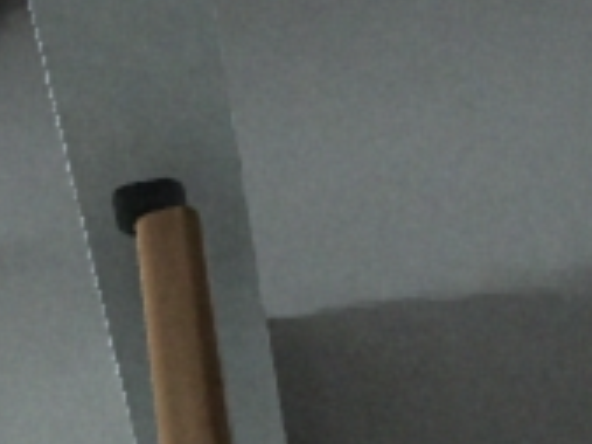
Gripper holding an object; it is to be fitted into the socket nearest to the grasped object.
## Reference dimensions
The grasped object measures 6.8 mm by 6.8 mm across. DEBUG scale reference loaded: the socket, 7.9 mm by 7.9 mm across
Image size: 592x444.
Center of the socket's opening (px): [150, 207]
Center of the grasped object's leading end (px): [170, 227]
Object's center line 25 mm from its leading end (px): [193, 407]
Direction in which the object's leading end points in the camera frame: [-0.12, -0.70, 0.71]
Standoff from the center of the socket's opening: 7.1 mm
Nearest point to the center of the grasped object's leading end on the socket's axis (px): [156, 253]
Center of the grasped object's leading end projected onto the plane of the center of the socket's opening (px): [164, 181]
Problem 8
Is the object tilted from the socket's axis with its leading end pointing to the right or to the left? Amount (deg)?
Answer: Right, 1°
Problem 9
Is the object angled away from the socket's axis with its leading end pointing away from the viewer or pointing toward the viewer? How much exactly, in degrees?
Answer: 0°
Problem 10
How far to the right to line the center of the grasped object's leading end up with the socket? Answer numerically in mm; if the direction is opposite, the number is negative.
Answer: -1.8
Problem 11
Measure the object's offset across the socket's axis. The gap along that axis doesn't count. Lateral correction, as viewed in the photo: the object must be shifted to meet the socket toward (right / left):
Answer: Left
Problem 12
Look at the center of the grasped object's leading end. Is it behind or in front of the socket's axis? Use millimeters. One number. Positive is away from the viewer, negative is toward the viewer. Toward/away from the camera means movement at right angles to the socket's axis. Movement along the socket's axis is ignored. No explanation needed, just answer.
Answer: -3.5
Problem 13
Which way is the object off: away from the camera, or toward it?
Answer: toward
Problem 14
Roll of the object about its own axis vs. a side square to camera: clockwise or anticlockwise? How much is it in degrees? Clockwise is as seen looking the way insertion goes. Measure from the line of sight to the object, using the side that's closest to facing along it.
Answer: Anticlockwise, 9°
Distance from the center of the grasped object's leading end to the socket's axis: 3.9 mm
